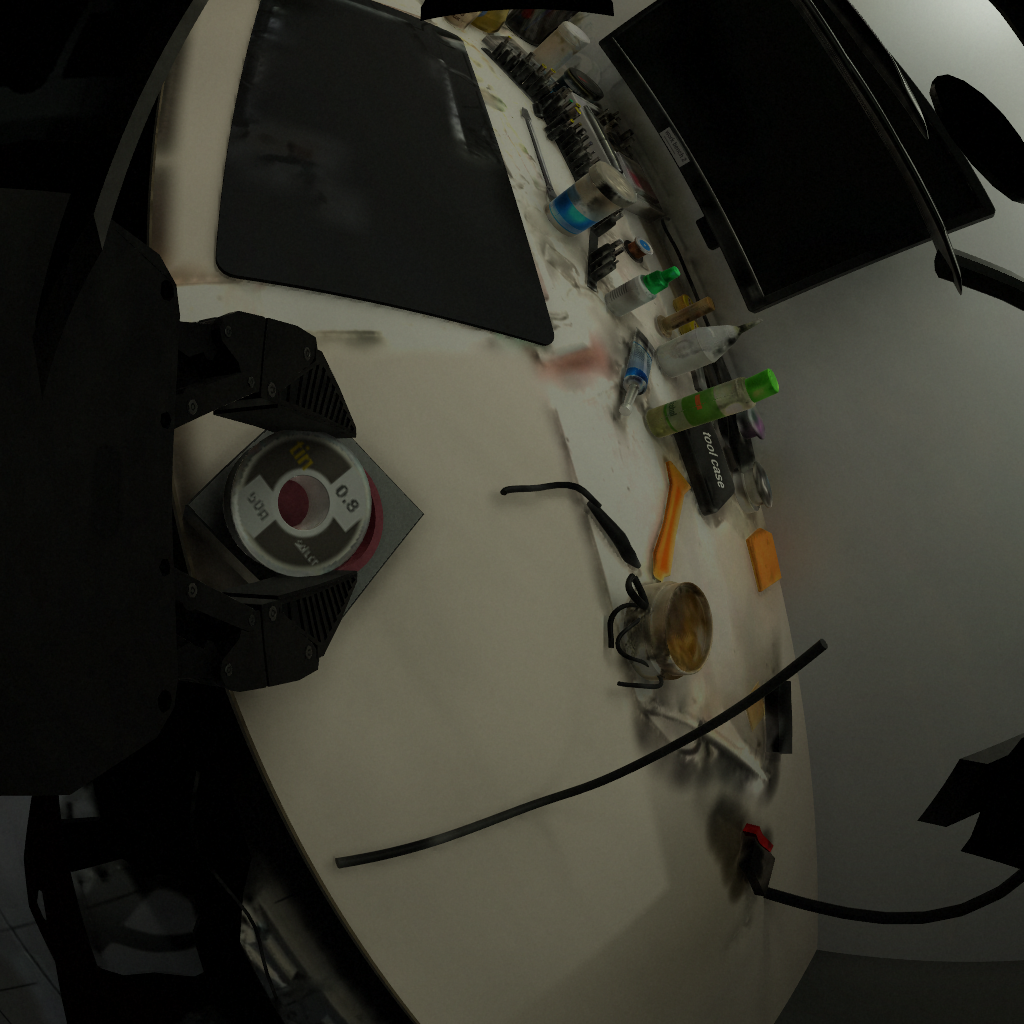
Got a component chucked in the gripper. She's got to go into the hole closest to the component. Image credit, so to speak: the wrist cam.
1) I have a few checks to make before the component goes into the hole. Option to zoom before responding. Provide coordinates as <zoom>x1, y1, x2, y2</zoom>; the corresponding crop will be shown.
<zoom>110, 330, 420, 640</zoom>
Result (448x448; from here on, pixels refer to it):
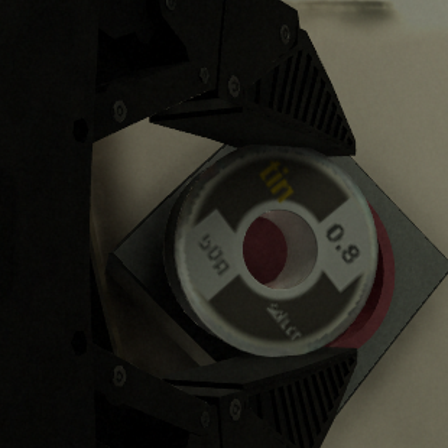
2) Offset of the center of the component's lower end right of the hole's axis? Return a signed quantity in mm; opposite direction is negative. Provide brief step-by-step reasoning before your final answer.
Leading end at x=254, y=250, hole at x=302, y=261
Gap along the axis ≈ 10.4 mm
Pushed straight in, it lands at x=246, y=258
Its miss has a component of 56.5 px left
Scale that way ≈ 2.99 px/mm
Offset = 56.5 / 2.99 = 18.9 mm
Answer: -18.9
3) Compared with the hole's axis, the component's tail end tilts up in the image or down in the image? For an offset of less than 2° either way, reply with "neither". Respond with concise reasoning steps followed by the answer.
Leading end at x=254, y=250
30 mm back along its center line: x=280, y=251
If it were straight, that would be at x=281, y=224
The difference has a component of 26.3 px down in the image
At about 3.65 px/mm, that's 26.3 / 3.65 = 7.2 mm
Its tail end leans asin(7.2 / 30) = 14° that way, so its leading end points up in the image
Answer: down
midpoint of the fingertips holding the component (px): x=317, y=252
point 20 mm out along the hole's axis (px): x=323, y=246
